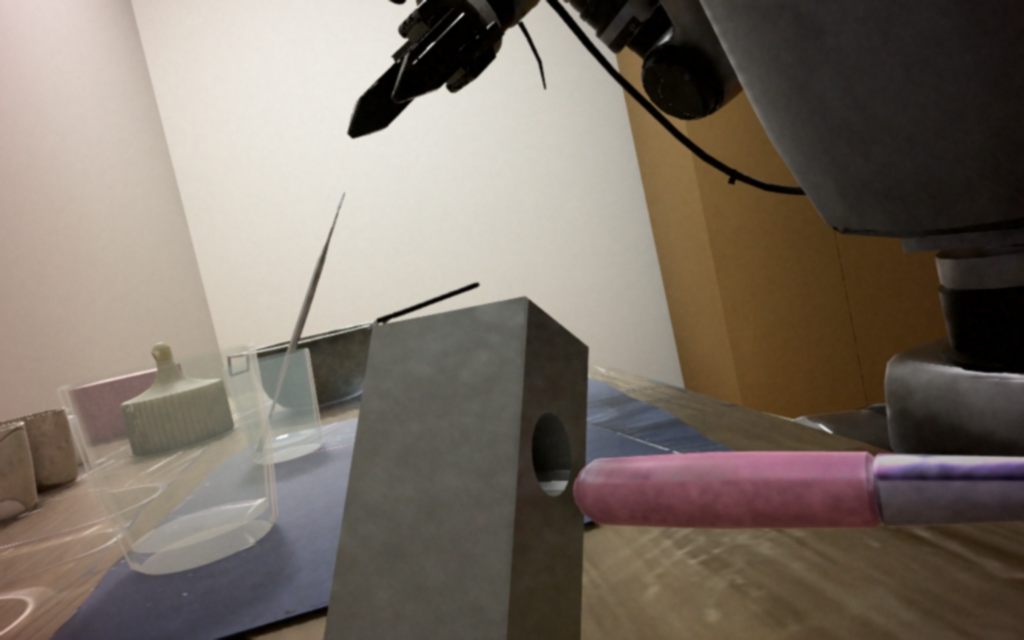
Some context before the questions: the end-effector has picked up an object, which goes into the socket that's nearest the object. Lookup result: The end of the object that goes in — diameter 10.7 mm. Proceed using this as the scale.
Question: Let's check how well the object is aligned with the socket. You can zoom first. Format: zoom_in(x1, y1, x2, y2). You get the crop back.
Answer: zoom_in(420, 270, 790, 640)
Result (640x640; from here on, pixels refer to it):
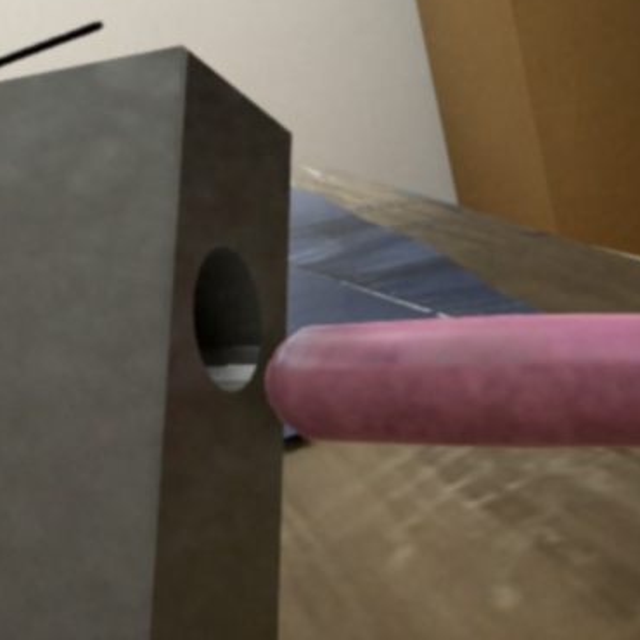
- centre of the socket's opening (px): (228, 318)
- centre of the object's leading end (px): (275, 383)
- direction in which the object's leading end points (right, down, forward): [-0.86, 0.12, 0.50]
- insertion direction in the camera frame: [-0.86, 0.15, 0.49]
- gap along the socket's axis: 5.4 mm
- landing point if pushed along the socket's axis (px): (224, 385)
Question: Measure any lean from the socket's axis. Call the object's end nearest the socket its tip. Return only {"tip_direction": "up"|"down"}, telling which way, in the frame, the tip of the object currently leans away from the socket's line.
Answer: {"tip_direction": "up"}
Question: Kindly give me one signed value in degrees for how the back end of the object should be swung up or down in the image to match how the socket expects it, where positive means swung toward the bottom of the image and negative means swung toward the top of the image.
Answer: -2°
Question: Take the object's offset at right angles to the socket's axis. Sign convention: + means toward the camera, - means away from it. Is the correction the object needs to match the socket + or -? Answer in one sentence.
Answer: The correction is -.
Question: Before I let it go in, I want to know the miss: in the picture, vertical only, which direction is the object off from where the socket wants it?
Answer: Down
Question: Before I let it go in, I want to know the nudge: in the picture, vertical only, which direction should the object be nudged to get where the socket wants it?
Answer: Up
